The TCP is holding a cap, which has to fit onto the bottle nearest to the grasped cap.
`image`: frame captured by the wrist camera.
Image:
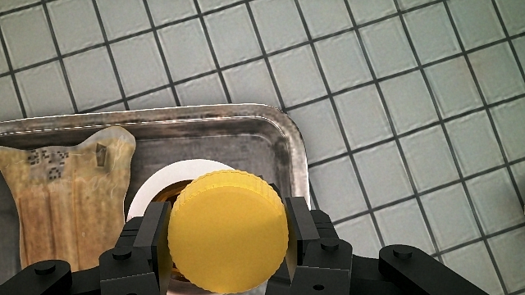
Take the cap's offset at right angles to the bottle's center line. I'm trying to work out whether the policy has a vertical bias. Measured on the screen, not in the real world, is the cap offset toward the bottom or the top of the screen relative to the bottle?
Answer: Top
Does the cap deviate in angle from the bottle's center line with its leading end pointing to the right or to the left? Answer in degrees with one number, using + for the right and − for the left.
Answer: -1
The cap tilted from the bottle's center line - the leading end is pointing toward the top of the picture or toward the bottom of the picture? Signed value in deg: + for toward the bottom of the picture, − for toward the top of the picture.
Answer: -22
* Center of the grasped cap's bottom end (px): (228, 224)
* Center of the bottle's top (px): (188, 231)
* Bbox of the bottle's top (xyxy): [142, 186, 233, 277]
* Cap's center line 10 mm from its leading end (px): (228, 236)
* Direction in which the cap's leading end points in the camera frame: [-0.05, -0.27, 0.96]
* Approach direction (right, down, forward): [-0.03, 0.12, 0.99]
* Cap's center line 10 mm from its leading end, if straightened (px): (227, 225)
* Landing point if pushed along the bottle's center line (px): (229, 223)
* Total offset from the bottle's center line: 16 mm
